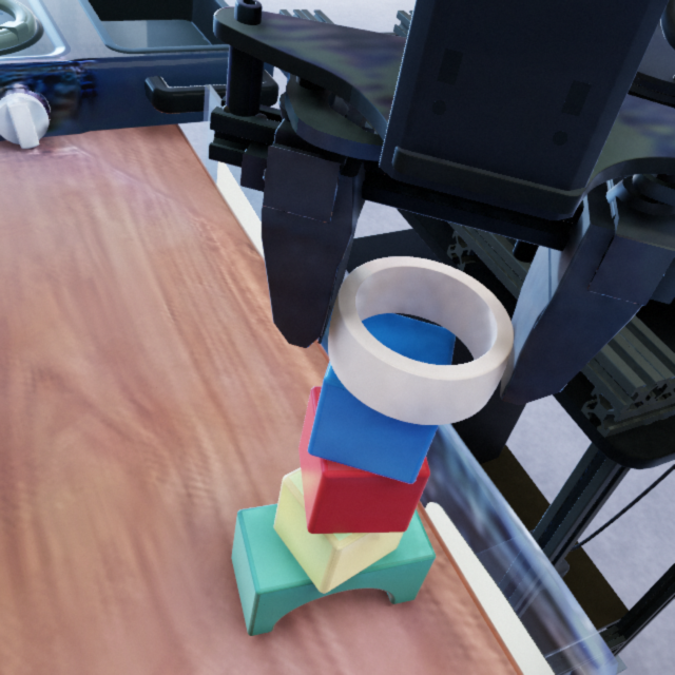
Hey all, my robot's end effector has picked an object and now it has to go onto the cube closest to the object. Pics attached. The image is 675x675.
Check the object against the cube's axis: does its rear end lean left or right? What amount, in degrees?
Left, 1°

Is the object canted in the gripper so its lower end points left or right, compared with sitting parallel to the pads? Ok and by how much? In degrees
0°

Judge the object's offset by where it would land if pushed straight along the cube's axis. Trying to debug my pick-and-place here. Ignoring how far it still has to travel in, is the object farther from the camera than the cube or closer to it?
Closer

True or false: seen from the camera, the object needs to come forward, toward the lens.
False

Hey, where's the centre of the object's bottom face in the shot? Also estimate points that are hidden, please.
(411, 359)

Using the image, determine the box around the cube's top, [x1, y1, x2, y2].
[322, 298, 458, 414]

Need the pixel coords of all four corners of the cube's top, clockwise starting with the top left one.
(350, 298), (458, 328), (444, 414), (322, 379)

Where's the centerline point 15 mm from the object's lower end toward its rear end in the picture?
(426, 311)

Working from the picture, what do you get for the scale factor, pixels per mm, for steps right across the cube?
4.1

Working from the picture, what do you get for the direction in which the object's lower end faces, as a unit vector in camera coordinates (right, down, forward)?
[-0.16, 0.73, 0.66]

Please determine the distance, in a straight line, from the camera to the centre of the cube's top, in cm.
17.7 cm

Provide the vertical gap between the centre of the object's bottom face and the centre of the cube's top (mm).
3 mm

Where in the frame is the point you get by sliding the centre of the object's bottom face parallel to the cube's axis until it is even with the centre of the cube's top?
(408, 367)
